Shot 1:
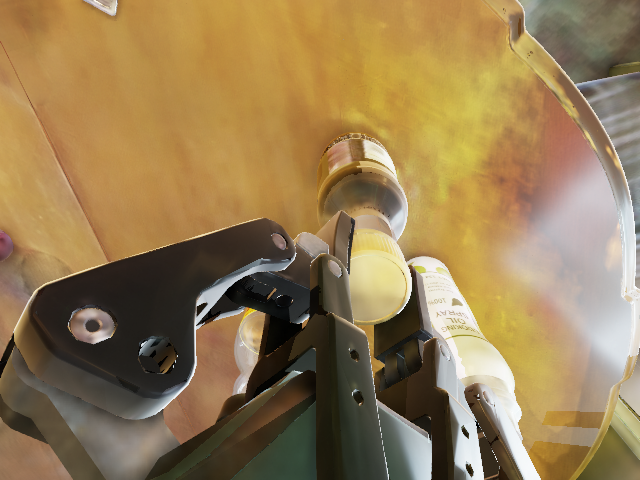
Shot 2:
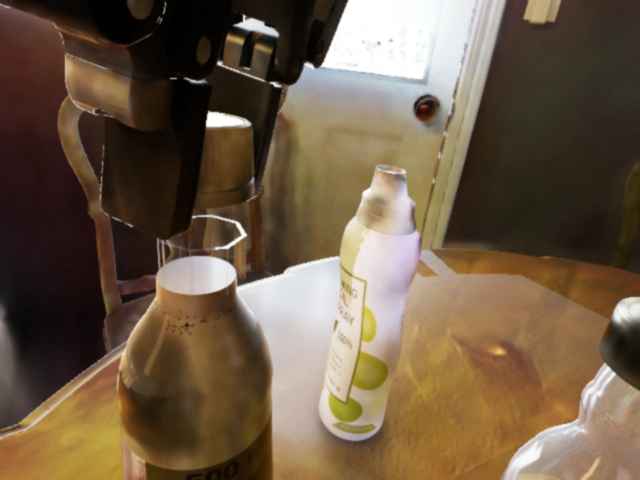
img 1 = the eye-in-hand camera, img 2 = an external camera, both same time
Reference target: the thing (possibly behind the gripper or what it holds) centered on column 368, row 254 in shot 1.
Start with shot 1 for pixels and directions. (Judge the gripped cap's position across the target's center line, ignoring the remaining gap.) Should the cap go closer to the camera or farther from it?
Farther

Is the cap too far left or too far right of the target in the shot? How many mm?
Left, 3.5 mm
